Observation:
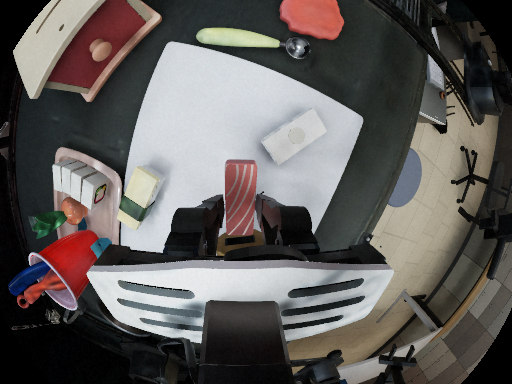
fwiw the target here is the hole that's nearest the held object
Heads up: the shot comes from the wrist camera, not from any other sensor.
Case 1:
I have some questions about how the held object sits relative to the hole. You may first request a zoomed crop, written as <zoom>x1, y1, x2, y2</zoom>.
<zoom>170, 120, 310, 260</zoom>
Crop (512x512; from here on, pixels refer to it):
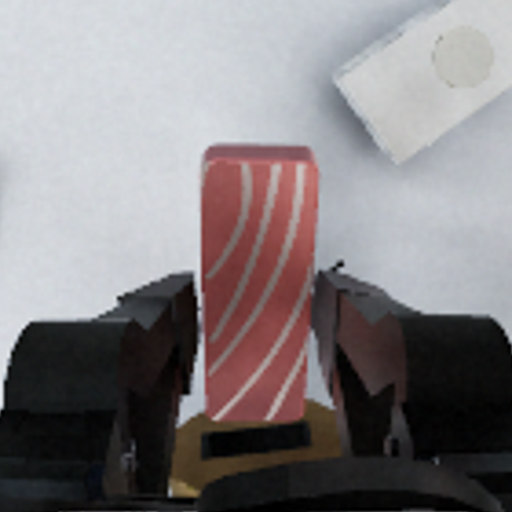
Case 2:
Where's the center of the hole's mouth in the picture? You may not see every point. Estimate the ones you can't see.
(255, 440)
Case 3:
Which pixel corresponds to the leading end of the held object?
(254, 409)
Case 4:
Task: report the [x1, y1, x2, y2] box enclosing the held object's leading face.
[209, 397, 300, 422]
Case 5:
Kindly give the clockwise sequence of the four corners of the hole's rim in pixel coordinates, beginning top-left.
(207, 434), (302, 422), (306, 446), (205, 458)
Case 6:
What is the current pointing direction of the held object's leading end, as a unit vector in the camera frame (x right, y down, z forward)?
[-0.06, 0.87, 0.49]
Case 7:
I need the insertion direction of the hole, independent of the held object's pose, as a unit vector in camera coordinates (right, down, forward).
[0.09, 0.94, 0.32]
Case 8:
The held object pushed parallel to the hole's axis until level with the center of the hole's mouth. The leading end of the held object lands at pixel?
(260, 448)
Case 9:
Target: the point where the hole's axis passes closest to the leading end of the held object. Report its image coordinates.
(249, 401)
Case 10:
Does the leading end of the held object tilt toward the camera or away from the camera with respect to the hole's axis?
away
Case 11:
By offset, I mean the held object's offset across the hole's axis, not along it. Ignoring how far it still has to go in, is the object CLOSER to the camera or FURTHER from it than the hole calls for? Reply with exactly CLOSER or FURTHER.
CLOSER
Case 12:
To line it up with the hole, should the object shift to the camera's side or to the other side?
the other side
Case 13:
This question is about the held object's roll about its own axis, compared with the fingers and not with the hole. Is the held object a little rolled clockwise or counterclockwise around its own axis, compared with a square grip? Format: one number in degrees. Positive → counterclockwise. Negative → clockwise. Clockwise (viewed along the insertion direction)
1.1
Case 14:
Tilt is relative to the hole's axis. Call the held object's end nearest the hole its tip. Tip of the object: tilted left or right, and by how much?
Left by 6.9°
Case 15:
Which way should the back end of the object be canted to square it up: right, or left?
It should be canted left.
